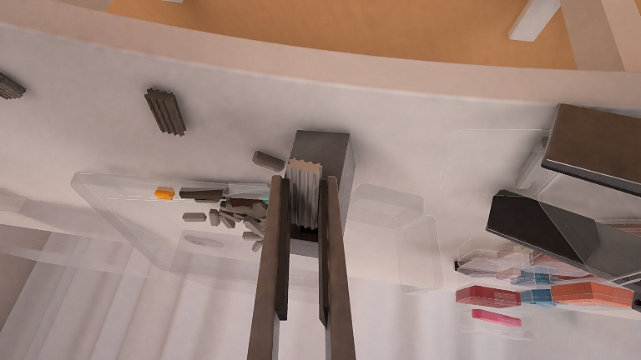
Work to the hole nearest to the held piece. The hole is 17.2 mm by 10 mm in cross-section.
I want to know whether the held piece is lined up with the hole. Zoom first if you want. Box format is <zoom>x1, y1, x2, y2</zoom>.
<zoom>230, 140, 350, 260</zoom>
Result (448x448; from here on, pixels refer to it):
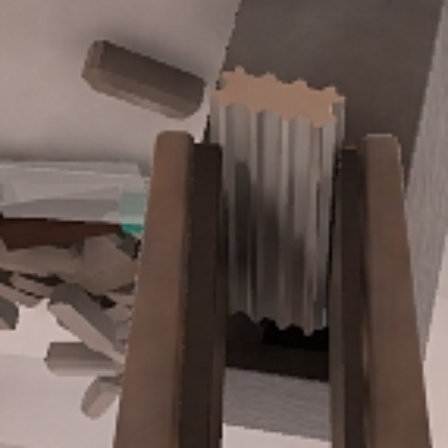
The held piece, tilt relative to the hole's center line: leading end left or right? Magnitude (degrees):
Left, 12°
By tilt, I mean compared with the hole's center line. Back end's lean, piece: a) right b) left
a
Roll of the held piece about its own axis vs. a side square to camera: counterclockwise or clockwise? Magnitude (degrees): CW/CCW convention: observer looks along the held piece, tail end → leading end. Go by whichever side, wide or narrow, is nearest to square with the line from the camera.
Clockwise, 17°
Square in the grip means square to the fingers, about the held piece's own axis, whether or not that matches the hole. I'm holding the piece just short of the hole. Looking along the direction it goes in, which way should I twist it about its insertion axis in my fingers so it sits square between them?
Counterclockwise
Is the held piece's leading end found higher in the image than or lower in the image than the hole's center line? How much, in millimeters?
Lower, 0.5 mm
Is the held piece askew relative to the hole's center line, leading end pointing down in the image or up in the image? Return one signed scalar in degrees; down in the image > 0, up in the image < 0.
20
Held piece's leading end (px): [275, 304]
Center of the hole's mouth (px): [282, 309]
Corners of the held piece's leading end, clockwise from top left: [232, 272], [334, 297], [320, 338], [214, 312]
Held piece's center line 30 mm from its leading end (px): [277, 136]
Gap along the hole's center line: 3.3 mm
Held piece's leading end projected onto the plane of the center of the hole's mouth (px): [280, 312]
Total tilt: 24°
